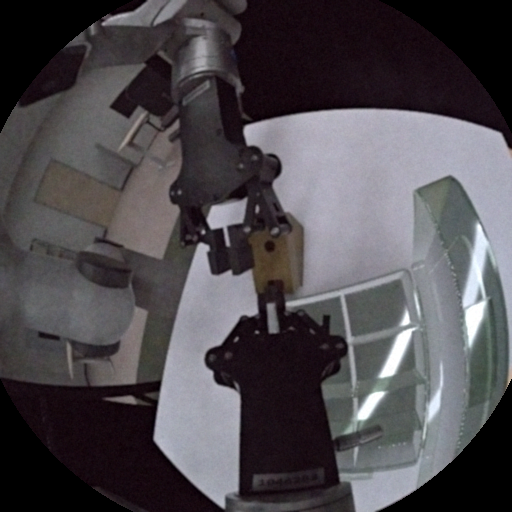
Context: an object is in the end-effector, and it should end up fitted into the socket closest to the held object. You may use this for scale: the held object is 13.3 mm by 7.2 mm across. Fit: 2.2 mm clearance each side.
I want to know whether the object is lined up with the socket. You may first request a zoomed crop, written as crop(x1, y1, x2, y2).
crop(200, 240, 300, 340)
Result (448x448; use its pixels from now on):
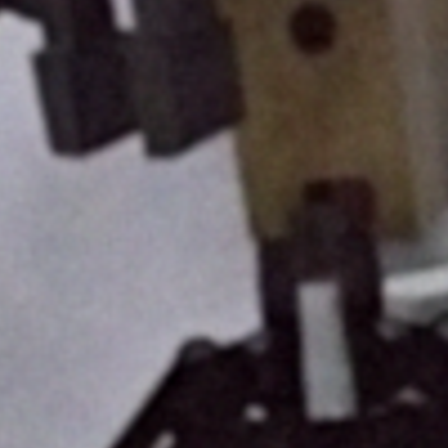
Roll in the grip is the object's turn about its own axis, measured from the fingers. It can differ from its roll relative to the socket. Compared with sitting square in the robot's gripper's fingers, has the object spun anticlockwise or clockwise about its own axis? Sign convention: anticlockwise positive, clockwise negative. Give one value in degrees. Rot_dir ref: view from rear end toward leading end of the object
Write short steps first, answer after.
Across its leading end, its midline runs from (281, 223) to (341, 216)
Square in the fingers, that would run from (280, 222) to (341, 217)
So it's rolled about 2° anticlockwise
So: 2
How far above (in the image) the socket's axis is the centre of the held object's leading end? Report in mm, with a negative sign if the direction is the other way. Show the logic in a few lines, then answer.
Leading end at (311, 219), socket at (339, 203)
Gap along the axis ≈ 9.7 mm
Pushed straight in, it lands at (328, 205)
Its miss has a component of 3.5 px toward the bottom of the picture
Scale that way ≈ 4.12 px/mm
Offset = 3.5 / 4.12 = 0.8 mm
So: -0.8
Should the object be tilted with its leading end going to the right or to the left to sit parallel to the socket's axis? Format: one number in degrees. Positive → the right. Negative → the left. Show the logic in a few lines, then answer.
Leading end at (311, 219)
20 mm back along its center line: (317, 265)
If it were straight, that would be at (271, 254)
The difference has a component of 41.9 px to the right
At about 4.73 px/mm, that's 41.9 / 4.73 = 8.9 mm
Its rear end leans asin(8.9 / 20) = 26° that way, so its leading end points to the left
So: 26
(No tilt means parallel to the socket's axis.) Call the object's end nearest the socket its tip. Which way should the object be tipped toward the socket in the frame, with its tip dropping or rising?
dropping
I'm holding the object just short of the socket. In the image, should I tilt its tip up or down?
Down
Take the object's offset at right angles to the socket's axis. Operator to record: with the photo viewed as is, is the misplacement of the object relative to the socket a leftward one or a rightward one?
Leftward
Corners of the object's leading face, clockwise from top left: (279, 208), (340, 201), (343, 230), (283, 238)
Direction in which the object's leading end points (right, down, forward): [0.01, -0.29, 0.96]
